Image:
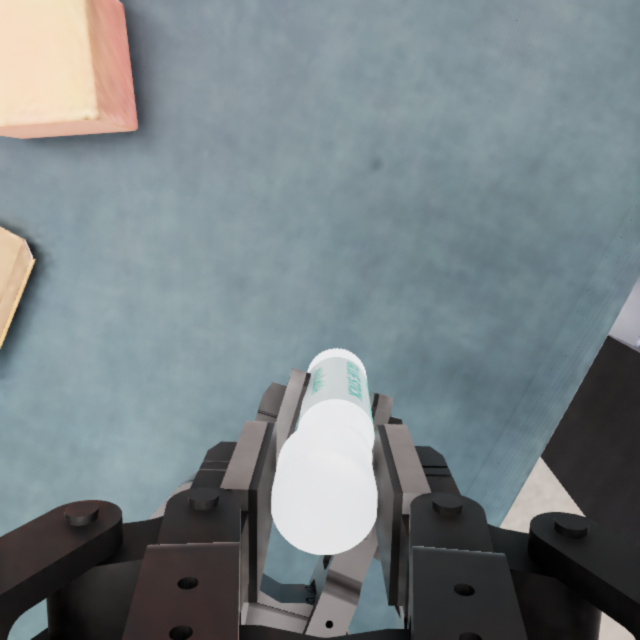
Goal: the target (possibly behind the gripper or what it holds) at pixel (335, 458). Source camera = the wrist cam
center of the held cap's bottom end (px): (324, 467)
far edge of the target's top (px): (334, 493)
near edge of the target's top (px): (336, 422)
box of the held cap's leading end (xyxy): [277, 421, 371, 512]
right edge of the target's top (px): (372, 459)
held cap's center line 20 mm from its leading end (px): (324, 498)
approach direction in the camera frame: [0.03, -0.19, 0.98]
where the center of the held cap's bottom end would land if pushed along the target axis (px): (325, 445)

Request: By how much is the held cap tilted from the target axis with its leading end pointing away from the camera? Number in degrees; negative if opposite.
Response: 3.9

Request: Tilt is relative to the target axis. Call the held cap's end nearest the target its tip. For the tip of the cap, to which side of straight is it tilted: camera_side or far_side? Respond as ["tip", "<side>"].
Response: ["tip", "far_side"]

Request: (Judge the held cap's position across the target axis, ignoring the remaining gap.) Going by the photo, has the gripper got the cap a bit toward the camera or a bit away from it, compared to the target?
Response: A bit toward the camera, 3.7 mm.

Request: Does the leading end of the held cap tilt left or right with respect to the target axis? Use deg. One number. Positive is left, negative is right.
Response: 0.9

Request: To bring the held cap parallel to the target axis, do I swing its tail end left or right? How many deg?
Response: left, 0.9 degrees
